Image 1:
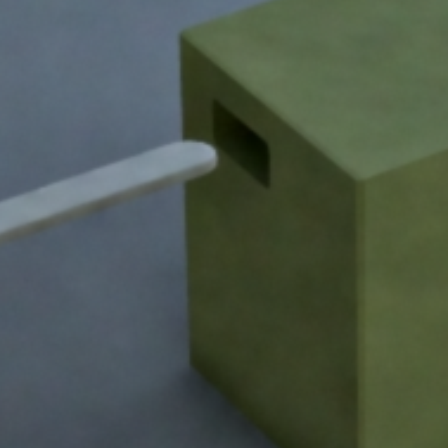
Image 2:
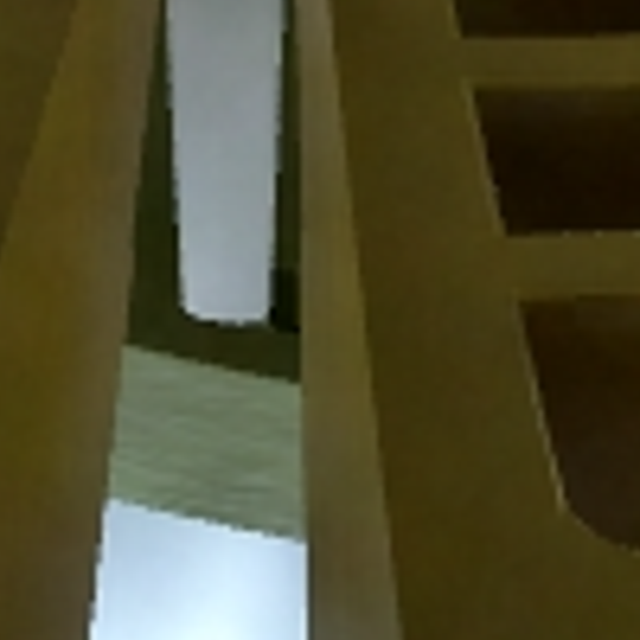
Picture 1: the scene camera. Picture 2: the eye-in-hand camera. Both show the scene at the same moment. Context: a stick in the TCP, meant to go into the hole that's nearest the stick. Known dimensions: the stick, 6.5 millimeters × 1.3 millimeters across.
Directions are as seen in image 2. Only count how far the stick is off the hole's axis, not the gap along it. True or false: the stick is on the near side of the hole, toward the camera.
True
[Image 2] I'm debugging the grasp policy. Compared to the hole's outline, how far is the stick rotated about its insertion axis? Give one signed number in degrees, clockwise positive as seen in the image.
-9°
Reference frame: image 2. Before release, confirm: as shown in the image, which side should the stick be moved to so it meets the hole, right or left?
Right
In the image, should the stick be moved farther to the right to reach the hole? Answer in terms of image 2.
Yes
